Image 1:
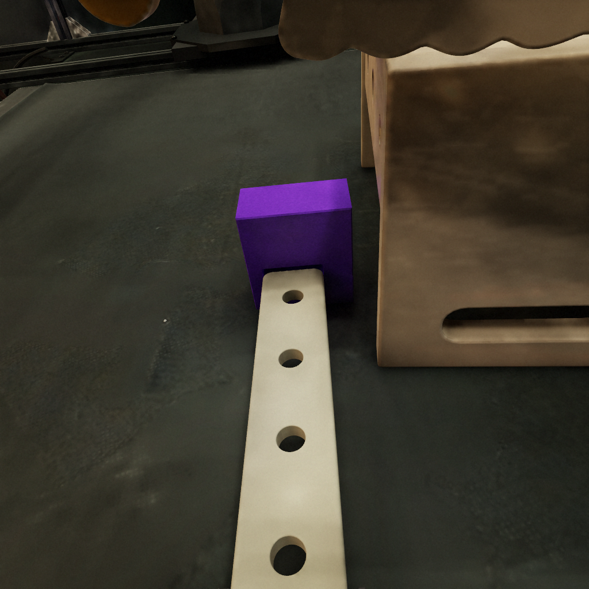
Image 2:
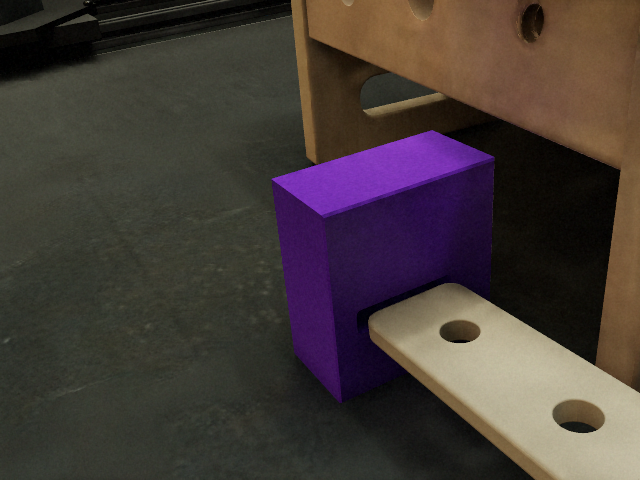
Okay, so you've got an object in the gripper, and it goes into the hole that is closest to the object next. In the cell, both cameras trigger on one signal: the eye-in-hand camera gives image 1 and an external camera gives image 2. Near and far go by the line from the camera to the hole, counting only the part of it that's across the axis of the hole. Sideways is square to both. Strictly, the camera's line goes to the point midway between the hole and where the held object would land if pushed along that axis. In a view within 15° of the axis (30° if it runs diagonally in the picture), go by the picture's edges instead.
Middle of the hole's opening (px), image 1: [292, 272]
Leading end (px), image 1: [292, 274]
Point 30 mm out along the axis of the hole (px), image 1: [292, 314]
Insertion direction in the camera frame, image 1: [0.00, -0.68, 0.74]
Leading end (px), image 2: [407, 306]
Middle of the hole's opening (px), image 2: [405, 303]
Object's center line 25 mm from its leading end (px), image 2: [467, 349]
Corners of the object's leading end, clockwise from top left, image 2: [364, 314], [446, 279], [447, 298], [367, 334]
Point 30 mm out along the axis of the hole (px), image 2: [479, 361]
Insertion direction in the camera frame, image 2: [-0.49, -0.38, 0.78]
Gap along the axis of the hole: 1.0 mm
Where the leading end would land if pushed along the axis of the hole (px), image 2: [405, 304]
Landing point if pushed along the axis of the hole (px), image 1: [292, 272]

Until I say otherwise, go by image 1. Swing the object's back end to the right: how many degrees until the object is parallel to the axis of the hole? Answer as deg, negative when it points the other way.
1

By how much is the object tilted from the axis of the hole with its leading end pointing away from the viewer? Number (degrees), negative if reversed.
3

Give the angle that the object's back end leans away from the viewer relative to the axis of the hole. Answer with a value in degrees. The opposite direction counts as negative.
-3
